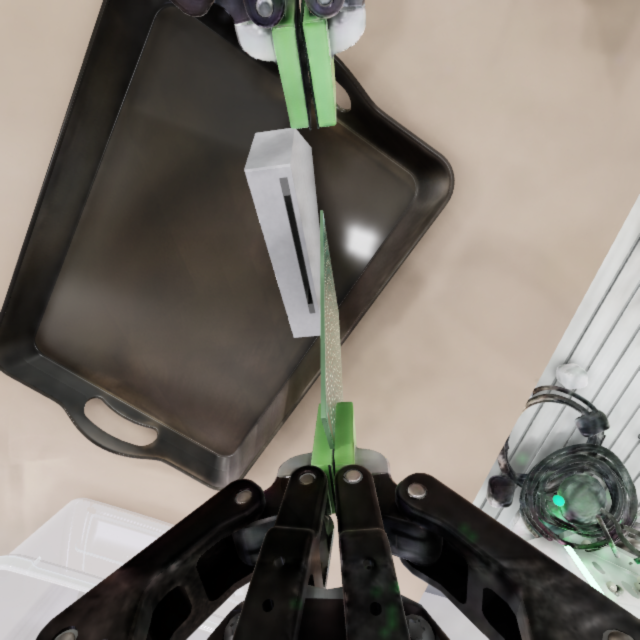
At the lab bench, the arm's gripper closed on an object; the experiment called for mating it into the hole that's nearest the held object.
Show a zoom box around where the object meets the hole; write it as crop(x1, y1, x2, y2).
crop(130, 170, 490, 530)
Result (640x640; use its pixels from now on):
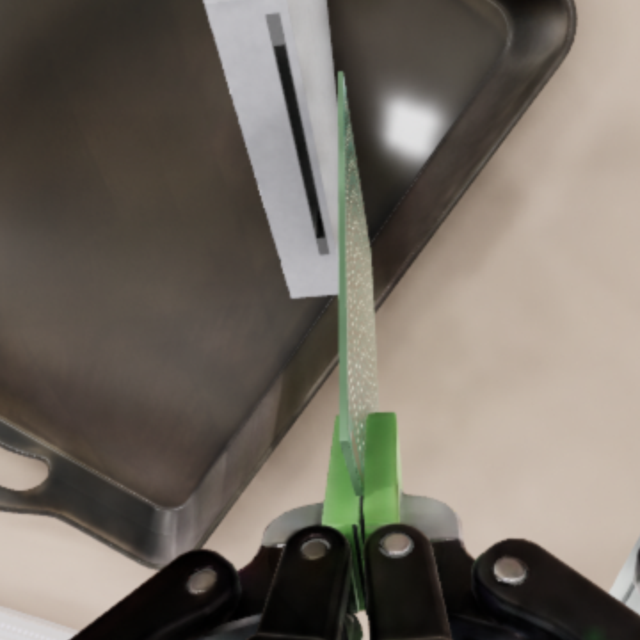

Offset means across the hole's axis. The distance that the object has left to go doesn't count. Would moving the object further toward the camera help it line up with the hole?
Yes
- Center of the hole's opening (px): (302, 154)
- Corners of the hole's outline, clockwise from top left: (273, 46), (284, 44), (325, 237), (316, 238)
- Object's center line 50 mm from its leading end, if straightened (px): (360, 286)
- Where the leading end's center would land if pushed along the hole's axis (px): (356, 165)
